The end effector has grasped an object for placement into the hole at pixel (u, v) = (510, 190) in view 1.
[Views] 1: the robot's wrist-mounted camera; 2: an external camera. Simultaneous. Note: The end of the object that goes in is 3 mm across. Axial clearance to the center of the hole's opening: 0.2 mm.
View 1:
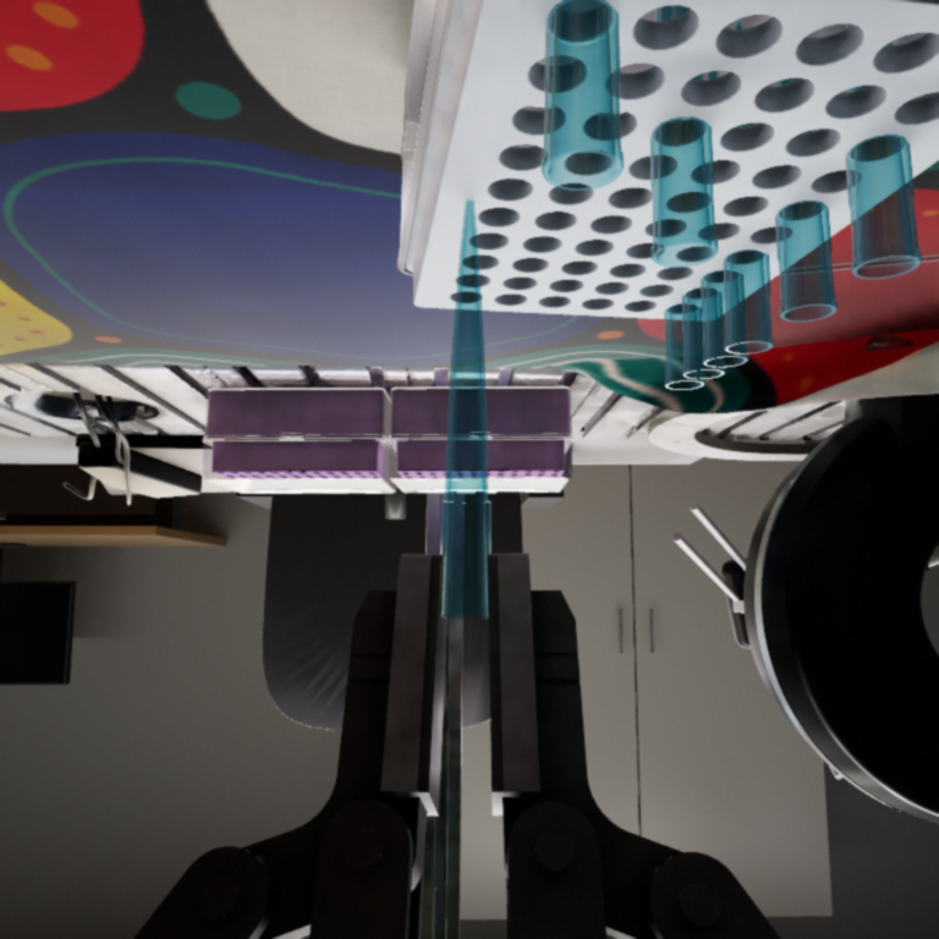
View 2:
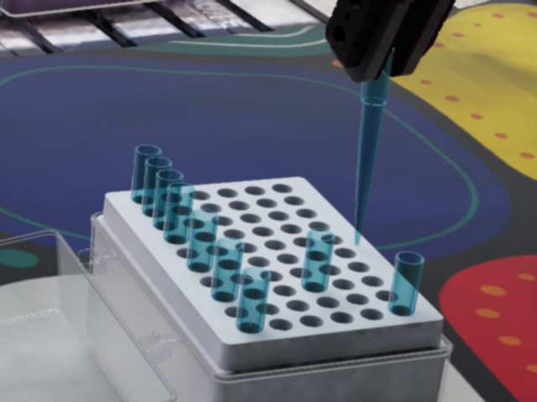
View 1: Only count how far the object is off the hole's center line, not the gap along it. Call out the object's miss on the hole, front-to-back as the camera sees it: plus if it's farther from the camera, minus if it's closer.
+3.3 mm
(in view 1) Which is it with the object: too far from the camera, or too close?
Too far from the camera, 3.3 mm.
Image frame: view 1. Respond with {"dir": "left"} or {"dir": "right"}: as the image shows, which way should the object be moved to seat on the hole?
{"dir": "right"}
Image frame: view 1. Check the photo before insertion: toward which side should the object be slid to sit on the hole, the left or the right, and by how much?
The right, 6.9 mm
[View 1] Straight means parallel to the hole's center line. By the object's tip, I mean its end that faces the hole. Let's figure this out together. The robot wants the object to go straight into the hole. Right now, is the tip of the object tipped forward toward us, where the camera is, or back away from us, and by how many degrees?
Forward toward us, 2 degrees.
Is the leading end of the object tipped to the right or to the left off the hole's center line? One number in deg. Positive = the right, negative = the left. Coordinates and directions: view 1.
1
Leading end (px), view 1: (469, 201)
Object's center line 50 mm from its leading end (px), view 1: (466, 489)
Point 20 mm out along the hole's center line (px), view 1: (511, 304)
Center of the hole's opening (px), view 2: (345, 253)
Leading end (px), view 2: (356, 245)
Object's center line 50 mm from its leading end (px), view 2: (373, 106)
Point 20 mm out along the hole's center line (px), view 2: (352, 199)
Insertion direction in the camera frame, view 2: [-0.10, 0.90, 0.41]
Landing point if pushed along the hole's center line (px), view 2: (356, 245)
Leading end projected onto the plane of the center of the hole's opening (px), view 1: (469, 199)
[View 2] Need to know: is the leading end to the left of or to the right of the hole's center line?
Right
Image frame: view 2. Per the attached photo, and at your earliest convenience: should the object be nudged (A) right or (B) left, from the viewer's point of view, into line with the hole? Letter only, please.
B
